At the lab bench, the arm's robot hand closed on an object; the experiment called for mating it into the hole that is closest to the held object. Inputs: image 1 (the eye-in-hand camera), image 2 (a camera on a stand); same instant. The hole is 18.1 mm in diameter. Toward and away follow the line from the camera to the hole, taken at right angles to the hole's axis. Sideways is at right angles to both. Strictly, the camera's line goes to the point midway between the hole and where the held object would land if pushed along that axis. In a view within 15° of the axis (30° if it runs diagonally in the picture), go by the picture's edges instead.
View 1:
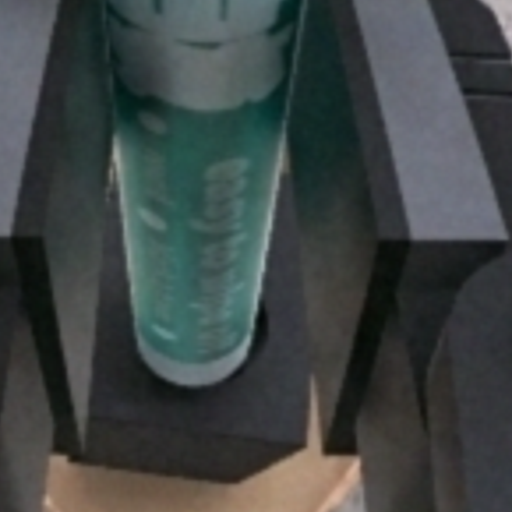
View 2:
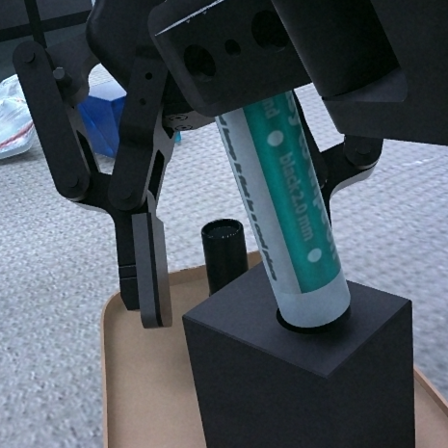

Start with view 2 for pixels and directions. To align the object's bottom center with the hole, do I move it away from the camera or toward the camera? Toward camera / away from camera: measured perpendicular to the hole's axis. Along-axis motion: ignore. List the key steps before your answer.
View 2: bottom at [315, 305], hole at [313, 312]
View 1: bottom at [193, 332], hole at [210, 323]
Let g be the gap along the axis, d the offset away from view 2's camera, and s the offset to the right in view 2
s ≈ 0.7 mm
In view 2 it looks 1.6 mm out along the axis: 0.83 g + 0.55 d = 1.6
In view 1 it looks -2.5 mm out along the axis: 0.33 g + 0.85 d - 0.41 s = -2.5
Solving: g = 4.9 mm, d = -4.5 mm
=> away
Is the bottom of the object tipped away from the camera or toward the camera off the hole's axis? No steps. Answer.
away
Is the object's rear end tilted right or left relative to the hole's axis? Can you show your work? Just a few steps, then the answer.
Bottom at [315, 305]
30 mm back along its center line: [281, 196]
If it were straight, that would be at [304, 188]
The difference has a component of 23.6 px left
At about 4.68 px/mm, that's 23.6 / 4.68 = 5.0 mm
Its rear end leans asin(5.0 / 30) = 10° that way, so its bottom points right
=> left
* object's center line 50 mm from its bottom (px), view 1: [199, 141]
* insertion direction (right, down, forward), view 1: [-0.15, 0.30, 0.94]
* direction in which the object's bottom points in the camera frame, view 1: [0.00, 0.41, 0.91]
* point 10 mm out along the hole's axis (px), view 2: [310, 276]
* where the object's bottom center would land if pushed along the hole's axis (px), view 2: [317, 322]
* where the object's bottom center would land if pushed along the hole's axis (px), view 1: [188, 341]
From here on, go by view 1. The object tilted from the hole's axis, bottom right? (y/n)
yes
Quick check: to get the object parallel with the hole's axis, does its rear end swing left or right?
right
